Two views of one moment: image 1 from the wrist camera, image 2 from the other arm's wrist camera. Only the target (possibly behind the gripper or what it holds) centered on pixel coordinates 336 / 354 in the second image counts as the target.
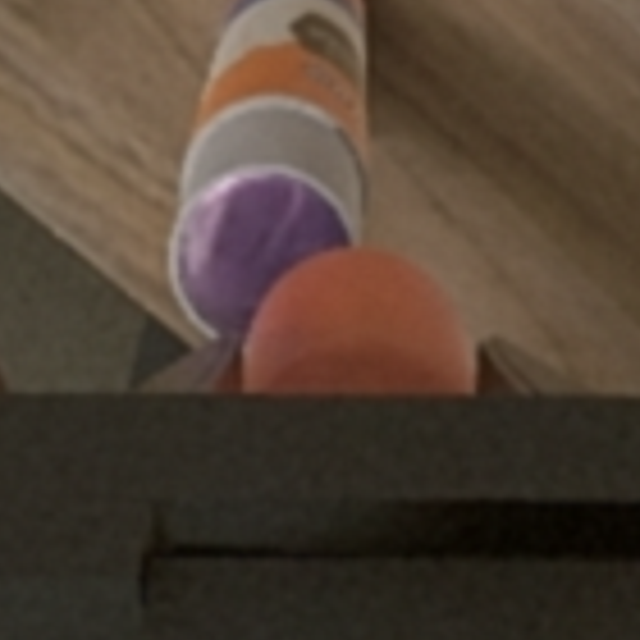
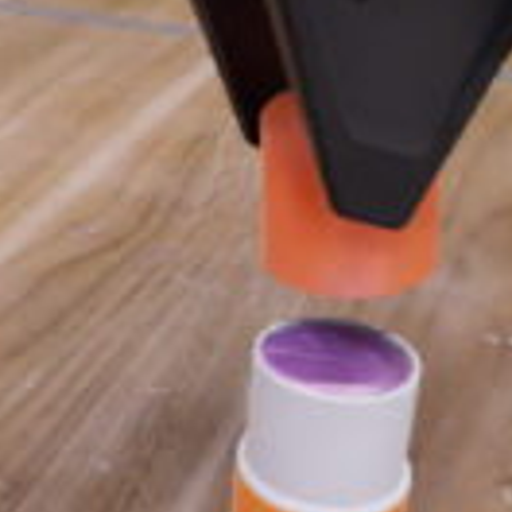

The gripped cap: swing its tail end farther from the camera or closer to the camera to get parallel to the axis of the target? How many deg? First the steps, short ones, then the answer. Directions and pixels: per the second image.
If it were straight, the gripped cap would be seen about 65° from end-on
It's seen about 62° from end-on
Its tail end leans 65 - 62 = 3° closer to the camera, so its leading end points farther from the camera
Answer: 3° farther
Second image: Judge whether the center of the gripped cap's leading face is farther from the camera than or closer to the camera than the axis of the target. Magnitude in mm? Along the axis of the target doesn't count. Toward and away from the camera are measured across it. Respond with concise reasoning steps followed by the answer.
The second image: leading end at [349, 256], target at [336, 354]
The first image: leading end at [357, 364], target at [264, 260]
Let g be the gap along the axis, d the offset away from the second image's camera, and s the offset to the right in the second image
s ≈ -0.1 mm
In the second image it looks 15.4 mm out along the axis: 0.87 g + 0.5 d = 15.4
In the first image it looks 12.7 mm across the axis (right is positive): 0.91 d - 0.4 s = 12.7
Solving: g = 9.7 mm, d = 13.9 mm
Answer: 13.9 mm farther
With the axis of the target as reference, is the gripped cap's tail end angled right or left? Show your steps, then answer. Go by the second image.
Leading end at [349, 256]
10 mm back along its center line: [349, 197]
If it were straight, that would be at [356, 197]
The difference has a component of 6.8 px left
At about 6.66 px/mm, that's 6.8 / 6.66 = 1.0 mm
Its tail end leans asin(1.0 / 10) = 6° that way, so its leading end points right
Answer: left
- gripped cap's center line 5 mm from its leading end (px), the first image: [358, 385]
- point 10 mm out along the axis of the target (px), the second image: [344, 295]
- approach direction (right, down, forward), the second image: [-0.05, 0.92, 0.39]
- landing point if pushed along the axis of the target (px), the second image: [341, 311]
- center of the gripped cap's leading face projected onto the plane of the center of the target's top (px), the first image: [357, 317]
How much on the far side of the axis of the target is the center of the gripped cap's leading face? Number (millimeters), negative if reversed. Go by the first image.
6.4
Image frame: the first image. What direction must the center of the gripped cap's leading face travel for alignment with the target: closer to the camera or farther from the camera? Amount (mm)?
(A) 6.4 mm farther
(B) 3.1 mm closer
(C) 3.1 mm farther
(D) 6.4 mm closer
D
